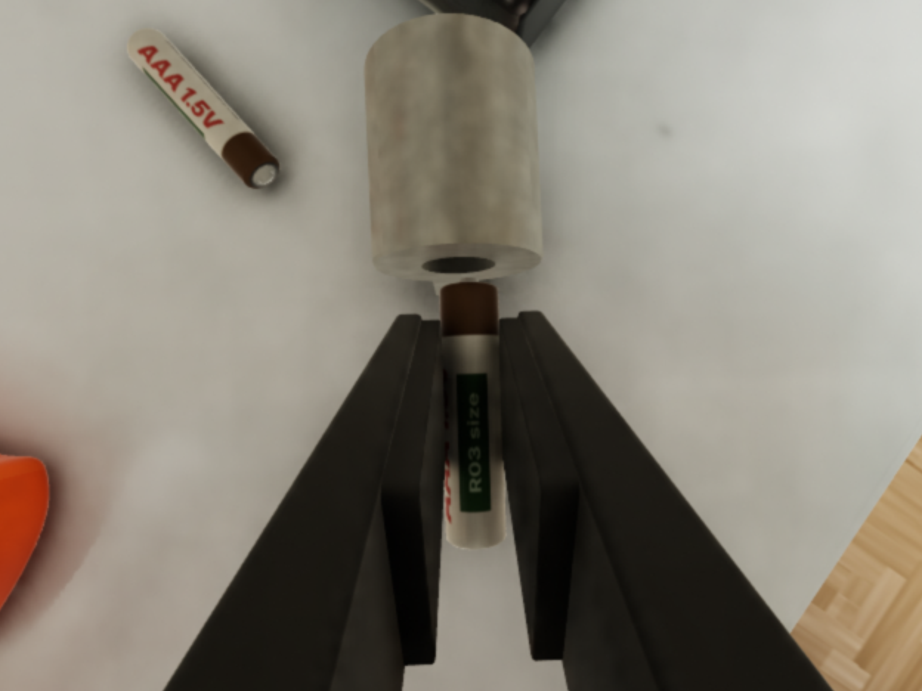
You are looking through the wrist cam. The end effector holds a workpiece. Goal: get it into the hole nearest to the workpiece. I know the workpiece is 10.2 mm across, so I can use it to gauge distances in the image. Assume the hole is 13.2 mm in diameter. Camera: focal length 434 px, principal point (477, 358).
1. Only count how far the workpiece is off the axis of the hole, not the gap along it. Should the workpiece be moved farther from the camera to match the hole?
Yes
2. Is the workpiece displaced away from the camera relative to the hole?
No
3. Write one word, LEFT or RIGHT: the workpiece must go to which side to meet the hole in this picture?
LEFT
